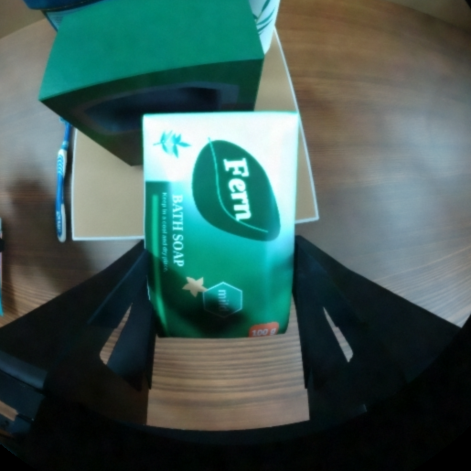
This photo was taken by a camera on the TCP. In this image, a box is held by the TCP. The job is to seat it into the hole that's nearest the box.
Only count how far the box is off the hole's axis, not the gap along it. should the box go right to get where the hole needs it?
no
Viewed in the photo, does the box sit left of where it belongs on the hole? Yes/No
No
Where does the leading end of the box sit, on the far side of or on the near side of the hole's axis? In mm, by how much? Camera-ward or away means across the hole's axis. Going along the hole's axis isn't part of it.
6 mm to the near side
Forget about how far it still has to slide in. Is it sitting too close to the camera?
Yes
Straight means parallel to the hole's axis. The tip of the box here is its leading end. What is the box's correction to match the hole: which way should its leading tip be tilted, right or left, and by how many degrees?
Left, 4.5 degrees
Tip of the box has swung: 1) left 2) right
2
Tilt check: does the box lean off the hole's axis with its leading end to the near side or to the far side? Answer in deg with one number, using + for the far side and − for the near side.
-13.1
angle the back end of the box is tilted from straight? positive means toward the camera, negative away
-13.1°
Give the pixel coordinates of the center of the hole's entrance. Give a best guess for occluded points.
[155, 110]
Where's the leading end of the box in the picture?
[221, 115]
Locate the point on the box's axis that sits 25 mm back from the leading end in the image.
[222, 180]
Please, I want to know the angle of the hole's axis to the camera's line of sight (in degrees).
61.6
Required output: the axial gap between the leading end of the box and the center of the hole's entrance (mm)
7
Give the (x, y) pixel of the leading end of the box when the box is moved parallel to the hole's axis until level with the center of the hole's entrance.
[219, 99]
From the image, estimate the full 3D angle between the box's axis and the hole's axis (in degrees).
13.9
